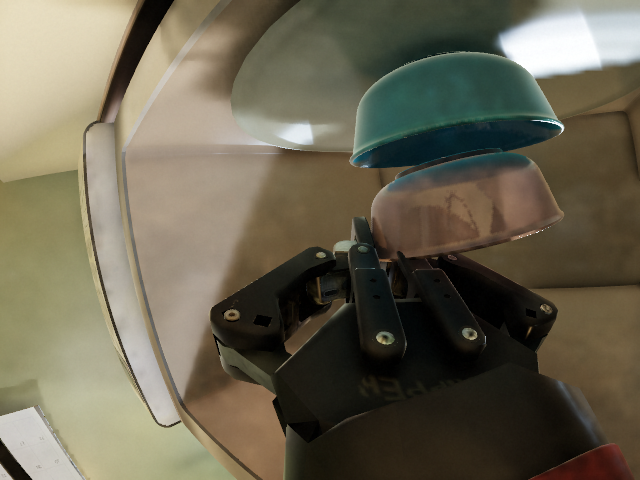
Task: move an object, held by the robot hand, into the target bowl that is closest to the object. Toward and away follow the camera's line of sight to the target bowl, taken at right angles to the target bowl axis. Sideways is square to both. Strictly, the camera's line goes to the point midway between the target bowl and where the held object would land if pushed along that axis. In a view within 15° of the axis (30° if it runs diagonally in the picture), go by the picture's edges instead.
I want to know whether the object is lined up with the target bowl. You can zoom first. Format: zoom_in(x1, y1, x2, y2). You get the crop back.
zoom_in(280, 0, 640, 360)
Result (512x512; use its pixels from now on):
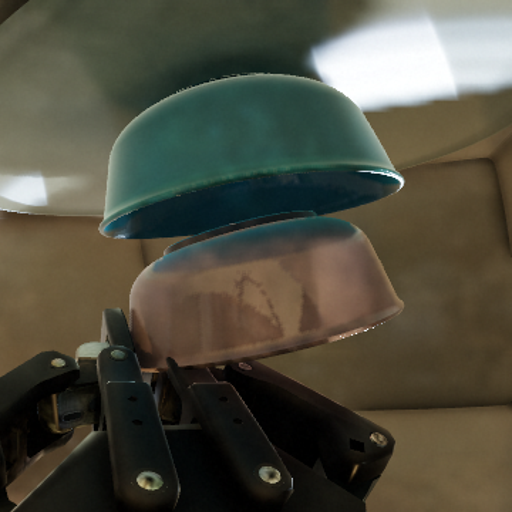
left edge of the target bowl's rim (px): (113, 237)
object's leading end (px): (239, 233)
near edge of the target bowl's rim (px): (249, 178)
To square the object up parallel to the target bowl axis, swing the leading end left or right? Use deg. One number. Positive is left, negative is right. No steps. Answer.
-5
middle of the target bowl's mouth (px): (252, 210)
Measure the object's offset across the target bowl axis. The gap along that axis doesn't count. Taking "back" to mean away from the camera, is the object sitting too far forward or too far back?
too far back
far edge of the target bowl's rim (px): (253, 226)
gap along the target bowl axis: 6.3 mm
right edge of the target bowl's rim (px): (391, 191)
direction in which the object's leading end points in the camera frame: [-0.24, -0.97, -0.03]
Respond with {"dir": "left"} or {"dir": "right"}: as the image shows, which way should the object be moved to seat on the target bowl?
{"dir": "right"}
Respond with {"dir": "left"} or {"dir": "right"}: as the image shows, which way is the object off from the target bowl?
{"dir": "left"}
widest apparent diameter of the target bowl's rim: 297 px
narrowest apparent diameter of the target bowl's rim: 48 px
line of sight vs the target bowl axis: 82°
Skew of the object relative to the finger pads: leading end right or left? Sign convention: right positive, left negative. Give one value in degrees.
-16
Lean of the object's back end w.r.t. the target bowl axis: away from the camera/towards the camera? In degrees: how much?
1° towards
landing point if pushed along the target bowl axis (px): (236, 217)
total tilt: 5°
